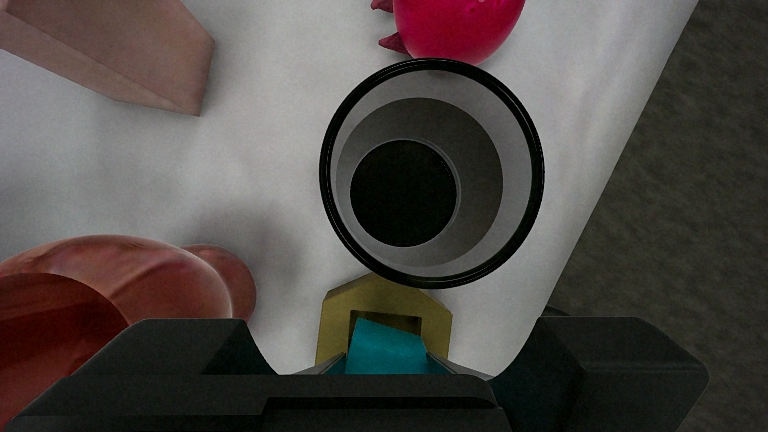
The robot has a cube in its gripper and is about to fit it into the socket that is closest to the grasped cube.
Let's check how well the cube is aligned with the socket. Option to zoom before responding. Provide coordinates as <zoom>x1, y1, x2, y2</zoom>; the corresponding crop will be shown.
<zoom>310, 290, 450, 430</zoom>
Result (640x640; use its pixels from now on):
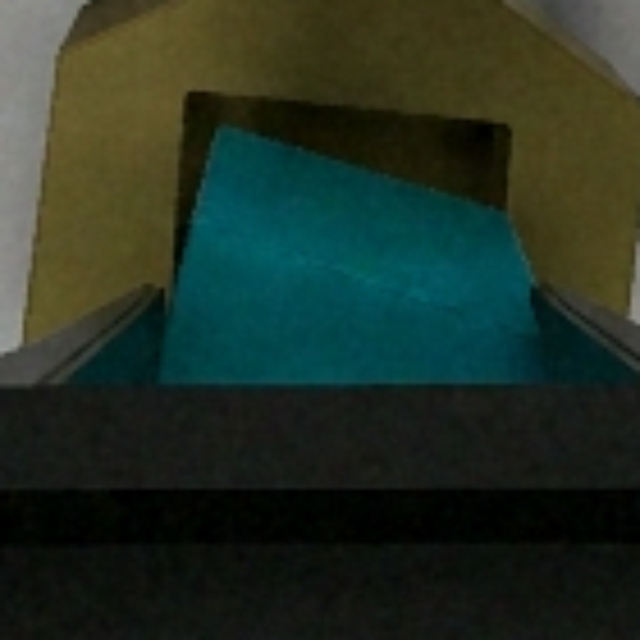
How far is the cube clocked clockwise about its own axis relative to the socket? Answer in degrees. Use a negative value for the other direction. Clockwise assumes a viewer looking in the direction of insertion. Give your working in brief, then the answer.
Across its leading end, its midline runs from [176, 256] to [482, 351]
Matched to the socket, that would run from [169, 287] to [488, 321]
So it's rolled about 11° clockwise
=> +11
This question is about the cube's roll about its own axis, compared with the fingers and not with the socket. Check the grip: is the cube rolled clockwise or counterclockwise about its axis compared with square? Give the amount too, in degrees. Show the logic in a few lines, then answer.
Across its leading end, its midline runs from [176, 256] to [482, 351]
Square in the fingers, that would run from [168, 307] to [489, 301]
So it's rolled about 18° clockwise
=> clockwise, 18°
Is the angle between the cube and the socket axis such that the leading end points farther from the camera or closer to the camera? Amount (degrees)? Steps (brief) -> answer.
If it were straight, the cube would be seen about 28° from end-on
It's seen about 24° from end-on
Its rear end leans 28 - 24 = 4° closer to the camera, so its leading end points farther from the camera
=> farther, 4°
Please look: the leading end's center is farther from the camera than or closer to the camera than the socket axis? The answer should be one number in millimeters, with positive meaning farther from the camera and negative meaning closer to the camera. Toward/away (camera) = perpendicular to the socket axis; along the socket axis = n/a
+4.6
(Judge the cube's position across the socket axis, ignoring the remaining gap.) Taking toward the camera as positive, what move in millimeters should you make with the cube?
4.6 mm
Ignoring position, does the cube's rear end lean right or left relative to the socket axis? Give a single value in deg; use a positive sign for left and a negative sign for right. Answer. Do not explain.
+1
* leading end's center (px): [329, 304]
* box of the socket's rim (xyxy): [148, 89, 525, 424]
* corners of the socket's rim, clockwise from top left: [186, 89], [525, 124], [489, 424], [148, 395]
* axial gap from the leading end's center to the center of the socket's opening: 3.4 mm
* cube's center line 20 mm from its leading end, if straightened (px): [338, 388]
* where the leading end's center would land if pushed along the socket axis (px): [328, 291]
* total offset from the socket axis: 5.0 mm
